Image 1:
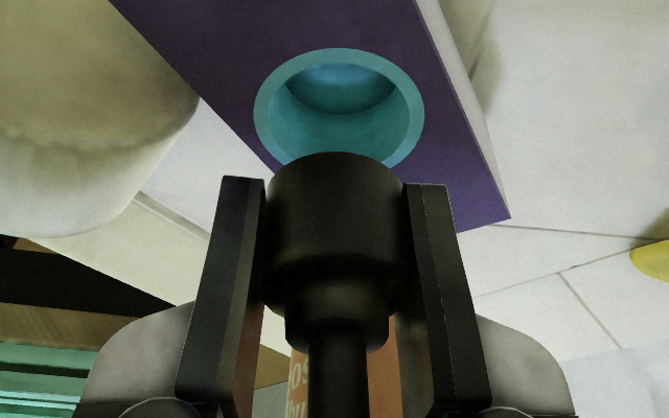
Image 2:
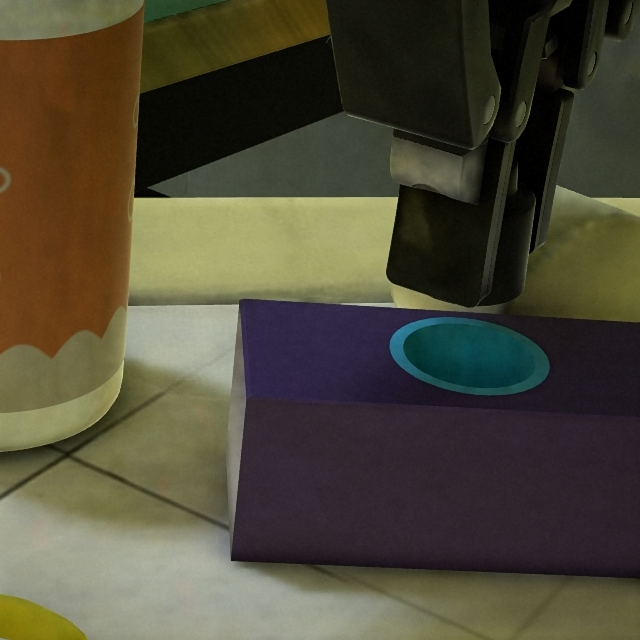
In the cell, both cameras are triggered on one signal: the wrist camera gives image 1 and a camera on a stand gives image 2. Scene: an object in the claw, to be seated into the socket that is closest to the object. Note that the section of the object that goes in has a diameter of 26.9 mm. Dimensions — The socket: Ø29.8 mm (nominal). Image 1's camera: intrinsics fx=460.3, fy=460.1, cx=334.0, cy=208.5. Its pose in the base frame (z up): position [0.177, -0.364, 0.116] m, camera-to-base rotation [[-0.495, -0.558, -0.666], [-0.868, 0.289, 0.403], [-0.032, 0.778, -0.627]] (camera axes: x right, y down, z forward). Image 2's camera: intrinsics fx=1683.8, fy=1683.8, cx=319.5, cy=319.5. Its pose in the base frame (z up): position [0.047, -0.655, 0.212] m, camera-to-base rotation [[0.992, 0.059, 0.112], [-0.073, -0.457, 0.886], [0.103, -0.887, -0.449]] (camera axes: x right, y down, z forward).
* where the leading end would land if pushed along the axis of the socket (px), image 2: (452, 348)
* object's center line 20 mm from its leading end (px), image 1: (333, 290)
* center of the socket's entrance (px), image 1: (338, 123)
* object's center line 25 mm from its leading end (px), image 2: (479, 173)
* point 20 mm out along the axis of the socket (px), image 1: (335, 195)
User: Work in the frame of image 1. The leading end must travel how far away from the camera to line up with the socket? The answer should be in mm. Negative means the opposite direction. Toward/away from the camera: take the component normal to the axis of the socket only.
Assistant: -4.3
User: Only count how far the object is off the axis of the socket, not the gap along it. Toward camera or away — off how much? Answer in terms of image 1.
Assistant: 4.3 mm away from the camera.
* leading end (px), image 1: (335, 199)
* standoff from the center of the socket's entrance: 17.3 mm
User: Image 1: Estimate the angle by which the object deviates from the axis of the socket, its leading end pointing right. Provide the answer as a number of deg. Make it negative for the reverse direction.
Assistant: -1
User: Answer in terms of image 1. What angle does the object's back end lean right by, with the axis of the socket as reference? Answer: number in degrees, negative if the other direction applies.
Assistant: 1
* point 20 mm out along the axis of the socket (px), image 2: (482, 273)
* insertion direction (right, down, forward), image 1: [0.03, -0.78, 0.63]
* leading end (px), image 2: (463, 279)
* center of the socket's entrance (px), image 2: (469, 354)
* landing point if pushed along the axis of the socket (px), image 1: (337, 138)
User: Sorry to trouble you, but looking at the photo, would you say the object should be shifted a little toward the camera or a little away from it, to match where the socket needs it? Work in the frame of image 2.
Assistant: toward
